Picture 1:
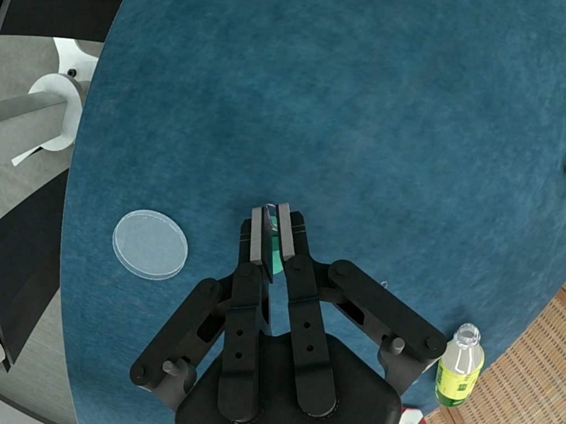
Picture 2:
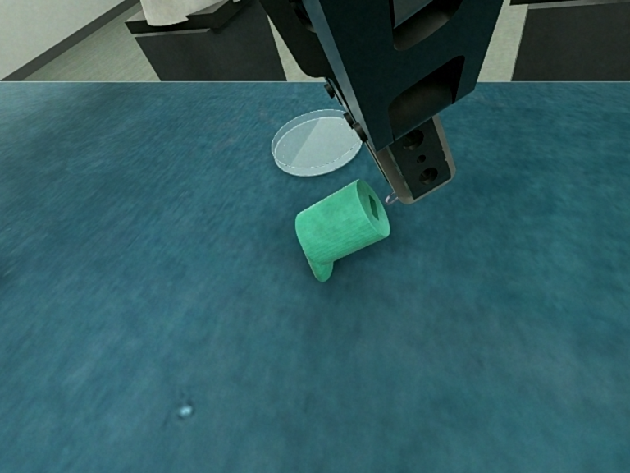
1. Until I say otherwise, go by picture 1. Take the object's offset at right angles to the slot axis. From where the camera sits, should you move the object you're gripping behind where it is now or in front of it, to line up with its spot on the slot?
Behind
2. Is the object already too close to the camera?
Yes
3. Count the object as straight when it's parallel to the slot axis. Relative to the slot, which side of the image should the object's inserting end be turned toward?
Left
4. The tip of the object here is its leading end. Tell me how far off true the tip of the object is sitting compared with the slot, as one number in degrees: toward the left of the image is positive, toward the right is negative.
-13°
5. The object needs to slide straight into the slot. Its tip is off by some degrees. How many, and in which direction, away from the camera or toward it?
5 degrees, away from the camera.
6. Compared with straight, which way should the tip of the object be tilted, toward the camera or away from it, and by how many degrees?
Toward the camera, 5°
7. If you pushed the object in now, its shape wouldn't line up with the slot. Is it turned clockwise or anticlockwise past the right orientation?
It's turned clockwise past it.
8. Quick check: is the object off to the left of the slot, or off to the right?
It's off to the right.
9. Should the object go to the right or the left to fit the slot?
It should go to the left.
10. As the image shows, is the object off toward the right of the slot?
Yes
